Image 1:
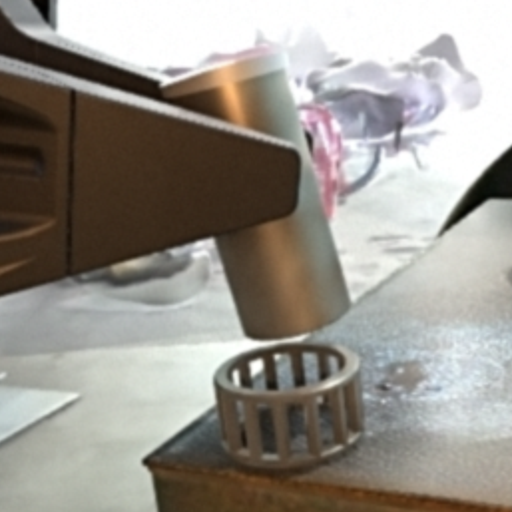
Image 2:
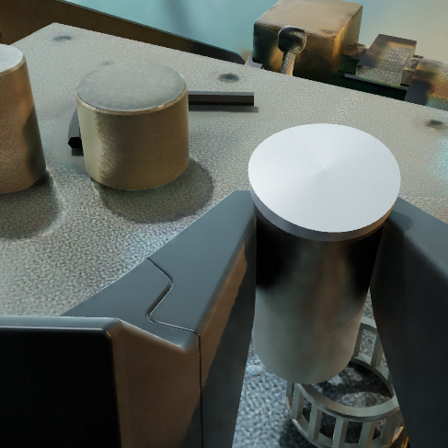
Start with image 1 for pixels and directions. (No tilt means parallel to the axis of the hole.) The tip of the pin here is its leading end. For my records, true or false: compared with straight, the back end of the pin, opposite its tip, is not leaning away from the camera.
False
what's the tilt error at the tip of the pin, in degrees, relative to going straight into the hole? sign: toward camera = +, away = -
+3°
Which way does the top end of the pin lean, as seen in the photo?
Left
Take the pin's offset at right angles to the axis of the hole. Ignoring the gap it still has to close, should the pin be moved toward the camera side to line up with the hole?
Yes
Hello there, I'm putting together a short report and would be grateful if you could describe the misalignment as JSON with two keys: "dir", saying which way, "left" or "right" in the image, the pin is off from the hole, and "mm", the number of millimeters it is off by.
{"dir": "right", "mm": 3.0}
